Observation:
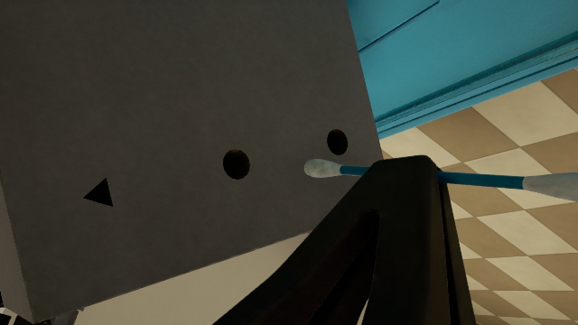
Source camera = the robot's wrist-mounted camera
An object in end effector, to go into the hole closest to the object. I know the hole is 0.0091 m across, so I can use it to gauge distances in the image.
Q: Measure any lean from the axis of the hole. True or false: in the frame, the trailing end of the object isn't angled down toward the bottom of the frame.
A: False
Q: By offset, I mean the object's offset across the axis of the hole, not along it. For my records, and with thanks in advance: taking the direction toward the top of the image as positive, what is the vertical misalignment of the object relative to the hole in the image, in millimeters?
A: -6 mm
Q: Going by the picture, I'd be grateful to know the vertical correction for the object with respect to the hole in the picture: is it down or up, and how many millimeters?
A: Up, 6 mm
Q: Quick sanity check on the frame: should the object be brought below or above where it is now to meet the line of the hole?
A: Above
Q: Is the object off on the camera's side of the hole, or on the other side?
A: the other side
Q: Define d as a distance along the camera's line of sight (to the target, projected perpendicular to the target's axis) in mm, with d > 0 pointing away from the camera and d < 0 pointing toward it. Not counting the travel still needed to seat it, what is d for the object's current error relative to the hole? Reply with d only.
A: 5
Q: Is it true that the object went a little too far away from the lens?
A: Yes
